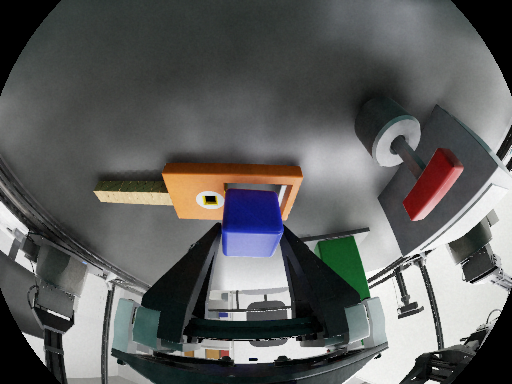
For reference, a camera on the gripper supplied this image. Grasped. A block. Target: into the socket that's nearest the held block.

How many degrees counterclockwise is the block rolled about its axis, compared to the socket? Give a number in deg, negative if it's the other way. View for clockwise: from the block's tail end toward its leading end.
-3
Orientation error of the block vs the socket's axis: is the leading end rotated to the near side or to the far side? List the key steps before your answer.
Leading end at (249, 204)
30 mm back along its center line: (250, 234)
If it were straight, that would be at (250, 236)
The difference has a component of 1.9 px to the near side
At about 0.62 px/mm, that's 1.9 / 0.62 = 3.1 mm
Its tail end leans asin(3.1 / 30) = 6° that way, so its leading end points to the far side
Answer: far side
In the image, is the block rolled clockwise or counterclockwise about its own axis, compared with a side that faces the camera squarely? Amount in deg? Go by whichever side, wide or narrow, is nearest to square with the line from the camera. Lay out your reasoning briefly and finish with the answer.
Across its leading end, its midline runs from (226, 203) to (272, 205)
Square to the camera, that would run from (226, 205) to (272, 203)
So it's rolled about 7° clockwise
Answer: 7° clockwise
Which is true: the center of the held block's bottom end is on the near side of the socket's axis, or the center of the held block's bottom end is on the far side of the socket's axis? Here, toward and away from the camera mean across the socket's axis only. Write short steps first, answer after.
Leading end at (249, 204), socket at (256, 201)
Gap along the axis ≈ 5.0 mm
Pushed straight in, it lands at (249, 200)
Its miss has a component of 1.9 px to the near side
Scale that way ≈ 0.71 px/mm
Offset = 1.9 / 0.71 = 2.7 mm
Answer: near side
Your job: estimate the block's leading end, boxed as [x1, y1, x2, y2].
[225, 186, 276, 219]
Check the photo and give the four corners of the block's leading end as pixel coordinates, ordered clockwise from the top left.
(226, 186), (276, 189), (268, 219), (225, 217)
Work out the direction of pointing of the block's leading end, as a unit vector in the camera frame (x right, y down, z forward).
[-0.05, -0.68, 0.73]
